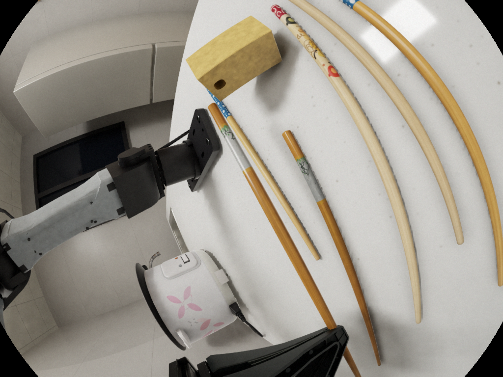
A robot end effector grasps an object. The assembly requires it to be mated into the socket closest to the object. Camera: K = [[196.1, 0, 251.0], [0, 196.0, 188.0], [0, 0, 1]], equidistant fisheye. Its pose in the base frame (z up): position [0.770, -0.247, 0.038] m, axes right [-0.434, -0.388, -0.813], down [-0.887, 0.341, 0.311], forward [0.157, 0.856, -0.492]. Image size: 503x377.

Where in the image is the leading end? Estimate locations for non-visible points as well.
(212, 105)
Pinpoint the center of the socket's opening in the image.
(219, 84)
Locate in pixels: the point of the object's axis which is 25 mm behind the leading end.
(226, 131)
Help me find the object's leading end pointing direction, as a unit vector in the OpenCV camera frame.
[-0.46, -0.86, 0.22]
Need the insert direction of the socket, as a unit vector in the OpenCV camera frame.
[-0.47, -0.85, 0.24]
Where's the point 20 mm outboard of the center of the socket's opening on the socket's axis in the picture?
(232, 103)
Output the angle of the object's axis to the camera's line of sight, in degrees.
50
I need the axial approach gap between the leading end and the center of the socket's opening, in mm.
2.2
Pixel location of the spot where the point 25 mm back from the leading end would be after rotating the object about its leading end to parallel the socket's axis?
(226, 130)
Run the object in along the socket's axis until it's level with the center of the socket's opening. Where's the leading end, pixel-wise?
(211, 103)
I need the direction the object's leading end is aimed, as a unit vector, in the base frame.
[1.00, 0.08, 0.00]
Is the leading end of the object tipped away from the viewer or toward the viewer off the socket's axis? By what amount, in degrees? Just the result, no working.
1° toward
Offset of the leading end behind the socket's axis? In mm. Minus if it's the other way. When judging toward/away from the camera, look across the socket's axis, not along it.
12.8
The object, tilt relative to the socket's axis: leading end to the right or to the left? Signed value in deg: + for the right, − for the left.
0
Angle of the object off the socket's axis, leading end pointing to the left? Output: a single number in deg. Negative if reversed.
0
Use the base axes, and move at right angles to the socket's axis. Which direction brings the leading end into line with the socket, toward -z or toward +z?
-z
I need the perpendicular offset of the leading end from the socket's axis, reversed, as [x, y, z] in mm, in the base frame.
[1.6, -17.5, -2.6]
